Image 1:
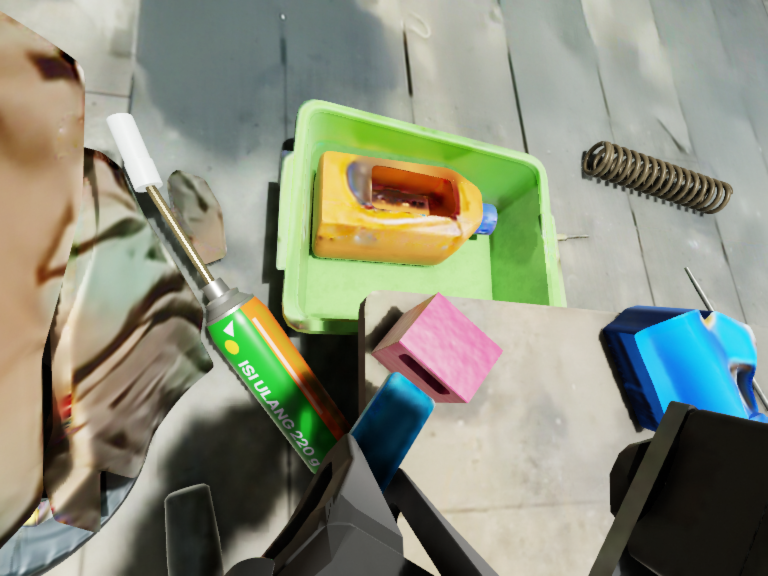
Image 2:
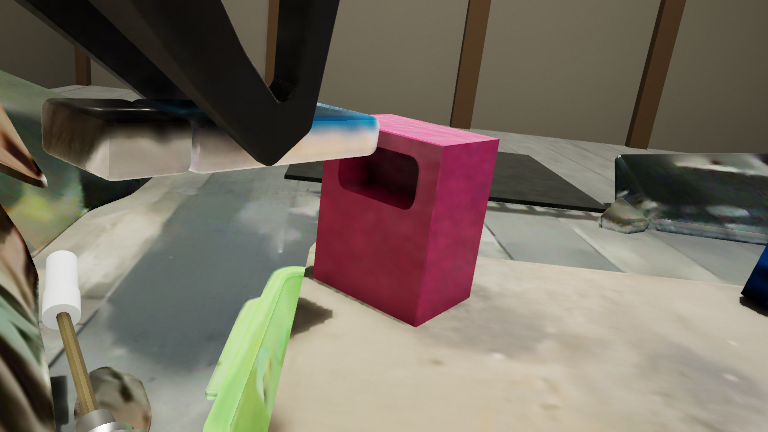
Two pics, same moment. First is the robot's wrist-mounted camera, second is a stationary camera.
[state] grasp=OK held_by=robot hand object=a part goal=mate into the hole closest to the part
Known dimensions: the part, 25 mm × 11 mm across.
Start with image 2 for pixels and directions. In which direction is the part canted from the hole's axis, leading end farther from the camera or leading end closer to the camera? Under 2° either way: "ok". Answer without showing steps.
farther
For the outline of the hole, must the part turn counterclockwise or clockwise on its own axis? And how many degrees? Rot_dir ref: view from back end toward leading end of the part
0.5° counterclockwise
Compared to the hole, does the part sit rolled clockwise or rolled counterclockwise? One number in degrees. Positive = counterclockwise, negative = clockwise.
-0.5
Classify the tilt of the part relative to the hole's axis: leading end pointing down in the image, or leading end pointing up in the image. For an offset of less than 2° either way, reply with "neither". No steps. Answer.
neither
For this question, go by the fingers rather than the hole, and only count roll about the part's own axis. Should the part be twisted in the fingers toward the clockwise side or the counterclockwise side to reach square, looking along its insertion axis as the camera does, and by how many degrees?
the clockwise side, 7.6 degrees
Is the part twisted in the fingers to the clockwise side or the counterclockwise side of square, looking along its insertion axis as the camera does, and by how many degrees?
the counterclockwise side, 7.6 degrees
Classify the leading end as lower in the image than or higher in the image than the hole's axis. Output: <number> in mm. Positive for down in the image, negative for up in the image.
-14.1
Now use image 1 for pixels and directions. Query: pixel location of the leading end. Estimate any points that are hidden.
[413, 386]
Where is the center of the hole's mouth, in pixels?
[423, 374]
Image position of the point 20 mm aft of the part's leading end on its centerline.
[390, 423]
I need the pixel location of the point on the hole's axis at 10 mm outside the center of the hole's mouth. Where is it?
[411, 390]
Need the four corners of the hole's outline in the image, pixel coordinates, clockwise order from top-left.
[396, 356], [406, 352], [452, 394], [439, 394]
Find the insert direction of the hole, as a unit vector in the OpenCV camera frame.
[0.61, -0.70, 0.37]
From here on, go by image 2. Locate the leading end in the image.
[346, 128]
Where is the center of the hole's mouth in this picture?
[376, 173]
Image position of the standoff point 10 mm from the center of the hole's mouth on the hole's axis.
[354, 177]
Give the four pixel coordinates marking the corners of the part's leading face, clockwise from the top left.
[316, 102], [384, 118], [378, 155], [312, 137]
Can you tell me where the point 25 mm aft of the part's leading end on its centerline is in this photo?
[284, 130]
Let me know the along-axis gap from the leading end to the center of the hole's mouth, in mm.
11.3
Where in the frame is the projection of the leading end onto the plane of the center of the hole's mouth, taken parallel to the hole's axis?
[371, 126]
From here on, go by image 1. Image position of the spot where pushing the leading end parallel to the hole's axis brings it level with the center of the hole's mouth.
[427, 367]
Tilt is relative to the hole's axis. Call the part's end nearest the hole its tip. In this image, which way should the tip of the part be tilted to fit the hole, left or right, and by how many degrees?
Right, 4.0 degrees
